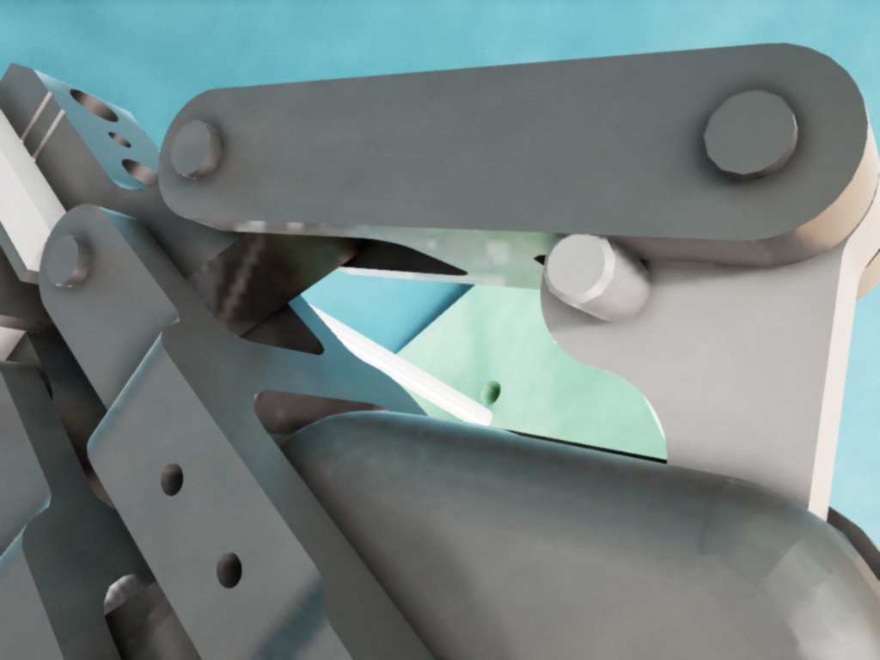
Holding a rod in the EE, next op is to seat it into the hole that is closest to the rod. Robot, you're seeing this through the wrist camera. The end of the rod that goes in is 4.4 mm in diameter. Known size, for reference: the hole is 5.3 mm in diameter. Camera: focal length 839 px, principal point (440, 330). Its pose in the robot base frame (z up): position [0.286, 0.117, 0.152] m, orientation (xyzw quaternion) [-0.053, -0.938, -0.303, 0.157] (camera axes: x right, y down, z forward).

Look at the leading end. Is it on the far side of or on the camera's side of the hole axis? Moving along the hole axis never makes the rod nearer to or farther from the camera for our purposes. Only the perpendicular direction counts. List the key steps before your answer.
Leading end at (486, 420), hole at (490, 392)
Gap along the axis ≈ 0.3 mm
Pushed straight in, it lands at (487, 421)
Its miss has a component of 10.1 px towards the camera
Scale that way ≈ 3.37 px/mm
Offset = 10.1 / 3.37 = 3.0 mm
So: Camera's side
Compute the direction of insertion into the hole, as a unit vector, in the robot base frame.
[-0.74, 0.67, 0.00]
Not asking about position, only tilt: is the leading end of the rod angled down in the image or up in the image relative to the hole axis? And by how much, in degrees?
Down, 3°
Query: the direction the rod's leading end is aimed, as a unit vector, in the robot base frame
[-0.73, 0.66, 0.14]
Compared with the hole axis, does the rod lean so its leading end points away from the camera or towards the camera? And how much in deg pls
Towards, 7°
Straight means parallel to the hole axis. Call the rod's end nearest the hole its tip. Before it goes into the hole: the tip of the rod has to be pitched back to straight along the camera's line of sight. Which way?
Away from the lens
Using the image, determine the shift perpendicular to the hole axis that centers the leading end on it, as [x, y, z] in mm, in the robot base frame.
[-2.5, -2.8, -4.8]
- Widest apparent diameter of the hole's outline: 27 px
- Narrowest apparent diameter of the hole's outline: 18 px
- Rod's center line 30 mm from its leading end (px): (365, 350)
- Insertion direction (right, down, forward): [0.70, 0.40, 0.59]
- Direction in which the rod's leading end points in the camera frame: [0.74, 0.47, 0.48]
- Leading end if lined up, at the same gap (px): (489, 392)
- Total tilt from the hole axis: 8°
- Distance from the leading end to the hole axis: 6.1 mm
